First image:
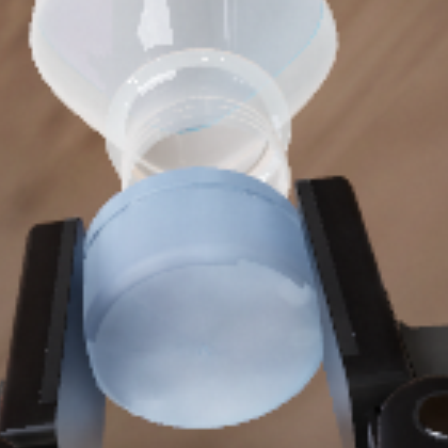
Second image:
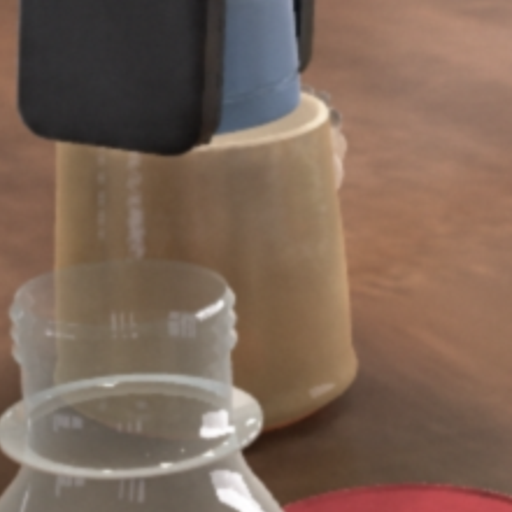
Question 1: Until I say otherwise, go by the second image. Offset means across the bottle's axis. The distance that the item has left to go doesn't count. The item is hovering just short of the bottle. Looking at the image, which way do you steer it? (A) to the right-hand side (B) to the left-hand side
B
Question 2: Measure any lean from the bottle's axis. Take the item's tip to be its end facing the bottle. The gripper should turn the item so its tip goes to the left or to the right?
So the tip goes to the left.
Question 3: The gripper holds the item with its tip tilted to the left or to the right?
The tip is tilted to the right.
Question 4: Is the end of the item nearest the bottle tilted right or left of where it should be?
right
